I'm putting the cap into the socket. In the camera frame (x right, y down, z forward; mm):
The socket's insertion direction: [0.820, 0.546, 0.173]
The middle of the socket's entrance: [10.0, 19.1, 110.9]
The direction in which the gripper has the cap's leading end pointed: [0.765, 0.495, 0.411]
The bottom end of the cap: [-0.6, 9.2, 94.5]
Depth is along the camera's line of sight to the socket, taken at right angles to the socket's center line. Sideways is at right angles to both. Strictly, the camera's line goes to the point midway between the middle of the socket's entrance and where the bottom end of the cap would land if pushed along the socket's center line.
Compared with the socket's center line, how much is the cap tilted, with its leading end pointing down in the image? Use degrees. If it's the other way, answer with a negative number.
-2
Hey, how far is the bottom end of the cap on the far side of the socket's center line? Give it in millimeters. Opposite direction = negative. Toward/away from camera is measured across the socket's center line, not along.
-13.7
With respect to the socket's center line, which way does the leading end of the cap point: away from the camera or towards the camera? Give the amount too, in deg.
Away, 14°
